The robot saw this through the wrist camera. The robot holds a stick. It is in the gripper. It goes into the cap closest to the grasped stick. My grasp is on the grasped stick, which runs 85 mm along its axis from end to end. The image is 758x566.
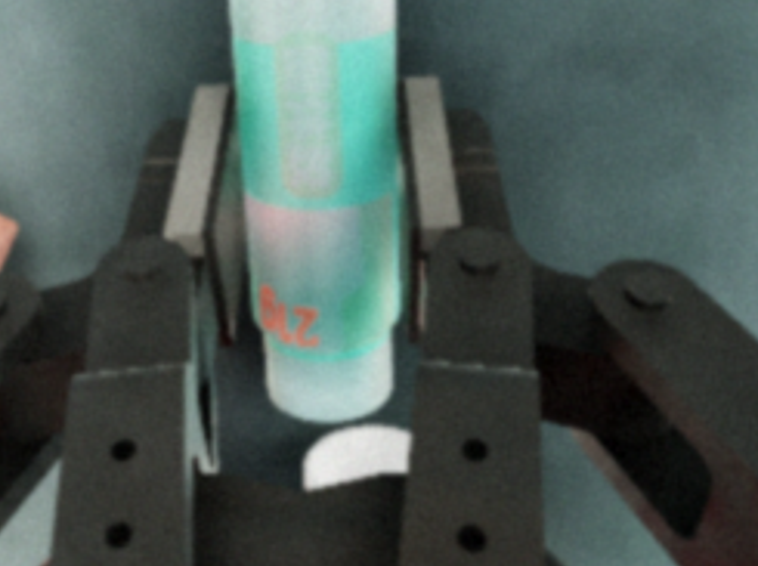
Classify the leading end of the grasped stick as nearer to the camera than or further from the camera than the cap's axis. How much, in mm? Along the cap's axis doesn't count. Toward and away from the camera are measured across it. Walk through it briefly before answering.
Leading end at (329, 387), cap at (371, 463)
Gap along the axis ≈ 17.5 mm
Pushed straight in, it lands at (335, 472)
Its miss has a component of 7.9 px nearer to the camera
Scale that way ≈ 3.4 px/mm
Offset = 7.9 / 3.4 = 2.3 mm
=> nearer, 2.3 mm
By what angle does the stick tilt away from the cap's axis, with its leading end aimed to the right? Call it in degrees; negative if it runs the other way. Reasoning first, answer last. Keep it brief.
Leading end at (329, 387)
50 mm back along its center line: (317, 110)
If it were straight, that would be at (313, 108)
The difference has a component of 4.1 px to the right
At about 6.43 px/mm, that's 4.1 / 6.43 = 0.6 mm
Its tail end leans asin(0.6 / 50) = 1° that way, so its leading end points to the left
=> -1
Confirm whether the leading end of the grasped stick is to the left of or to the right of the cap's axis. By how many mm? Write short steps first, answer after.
Leading end at (329, 387), cap at (371, 463)
Gap along the axis ≈ 17.5 mm
Pushed straight in, it lands at (335, 472)
Its miss has a component of 36.6 px to the left
Scale that way ≈ 5.58 px/mm
Offset = 36.6 / 5.58 = 6.6 mm
=> left, 6.6 mm
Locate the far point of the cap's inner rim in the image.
(368, 429)
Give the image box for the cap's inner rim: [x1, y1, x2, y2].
[311, 429, 430, 501]
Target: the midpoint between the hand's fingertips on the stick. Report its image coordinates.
(319, 153)
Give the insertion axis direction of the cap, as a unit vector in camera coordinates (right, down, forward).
[0.07, 0.94, 0.32]
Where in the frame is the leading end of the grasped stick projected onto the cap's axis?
(367, 378)
